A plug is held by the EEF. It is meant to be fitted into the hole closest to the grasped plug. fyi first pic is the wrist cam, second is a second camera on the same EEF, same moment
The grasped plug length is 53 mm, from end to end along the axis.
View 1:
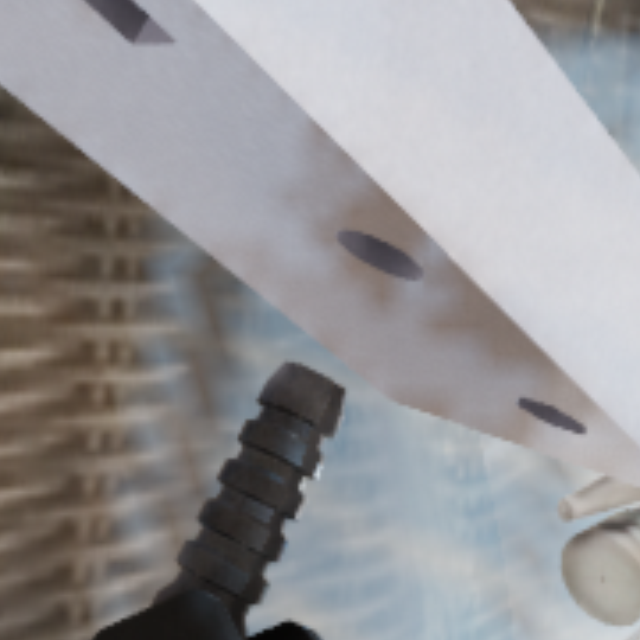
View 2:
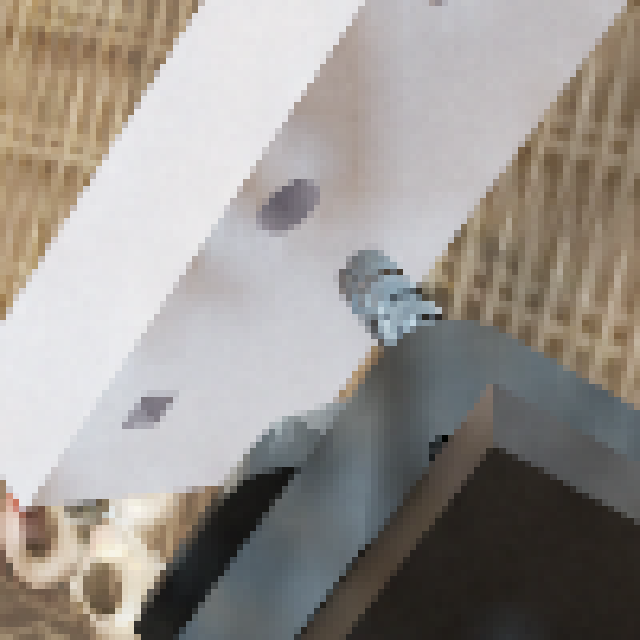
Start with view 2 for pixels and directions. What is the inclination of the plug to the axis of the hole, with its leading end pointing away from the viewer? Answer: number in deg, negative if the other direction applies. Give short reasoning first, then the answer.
Leading end at [357, 266]
10 mm back along its center line: [397, 315]
If it were straight, that would be at [399, 316]
The difference has a component of 1.8 px toward the viewer
At about 3.47 px/mm, that's 1.8 / 3.47 = 0.5 mm
Its back end leans asin(0.5 / 10) = 3° that way, so its leading end points away from the viewer
Answer: 3
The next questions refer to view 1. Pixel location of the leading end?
[316, 374]
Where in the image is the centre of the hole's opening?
[379, 255]
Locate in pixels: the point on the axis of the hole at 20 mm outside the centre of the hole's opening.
[290, 420]
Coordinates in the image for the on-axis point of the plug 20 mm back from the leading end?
[233, 549]
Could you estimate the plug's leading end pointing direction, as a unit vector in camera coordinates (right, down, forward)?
[0.46, -0.86, 0.21]
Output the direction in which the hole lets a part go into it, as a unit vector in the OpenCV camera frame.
[0.50, -0.85, 0.18]
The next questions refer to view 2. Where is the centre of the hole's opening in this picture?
[288, 207]
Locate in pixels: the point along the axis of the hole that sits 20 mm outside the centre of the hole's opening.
[368, 303]
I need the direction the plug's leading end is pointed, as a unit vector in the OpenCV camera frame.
[-0.60, -0.65, 0.47]
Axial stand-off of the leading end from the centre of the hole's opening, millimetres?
14.2 mm
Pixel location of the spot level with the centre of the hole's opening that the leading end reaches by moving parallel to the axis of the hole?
[301, 199]
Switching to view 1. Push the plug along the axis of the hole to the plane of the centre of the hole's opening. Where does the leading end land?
[377, 260]
